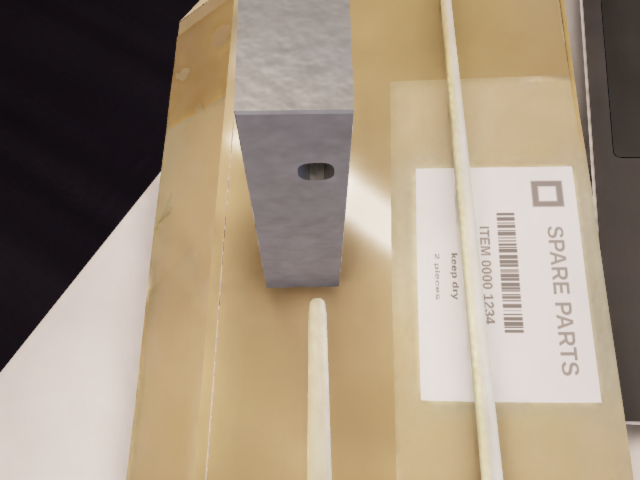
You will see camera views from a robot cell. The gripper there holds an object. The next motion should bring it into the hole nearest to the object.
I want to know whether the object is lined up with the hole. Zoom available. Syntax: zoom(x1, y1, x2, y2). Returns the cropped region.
zoom(200, 120, 510, 430)
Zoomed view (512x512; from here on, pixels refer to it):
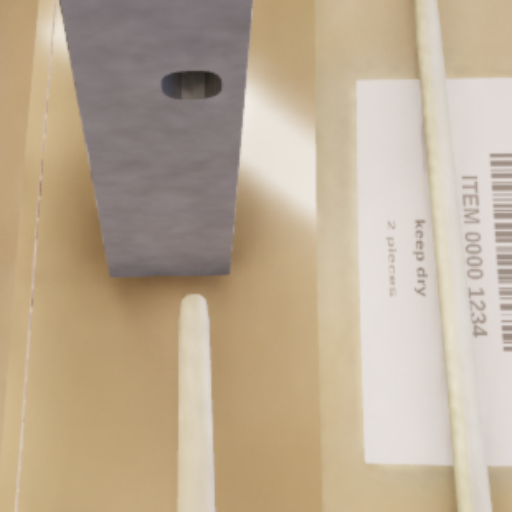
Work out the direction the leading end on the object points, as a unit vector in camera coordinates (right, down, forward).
[-0.01, -0.78, 0.63]
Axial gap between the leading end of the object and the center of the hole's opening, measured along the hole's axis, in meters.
0.0292 m
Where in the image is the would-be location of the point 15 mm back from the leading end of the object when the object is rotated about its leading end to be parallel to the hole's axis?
(195,418)
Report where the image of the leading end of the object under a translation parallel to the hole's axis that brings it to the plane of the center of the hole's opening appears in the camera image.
(190,92)
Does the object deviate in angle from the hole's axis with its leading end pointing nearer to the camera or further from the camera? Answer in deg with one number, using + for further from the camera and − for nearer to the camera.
15.2
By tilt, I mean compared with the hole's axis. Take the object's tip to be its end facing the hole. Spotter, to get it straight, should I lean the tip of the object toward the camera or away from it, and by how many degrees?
Toward the camera, 15.2°
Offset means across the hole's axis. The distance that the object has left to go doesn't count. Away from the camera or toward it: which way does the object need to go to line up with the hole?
toward
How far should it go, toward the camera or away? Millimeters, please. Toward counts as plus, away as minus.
+1.8 mm
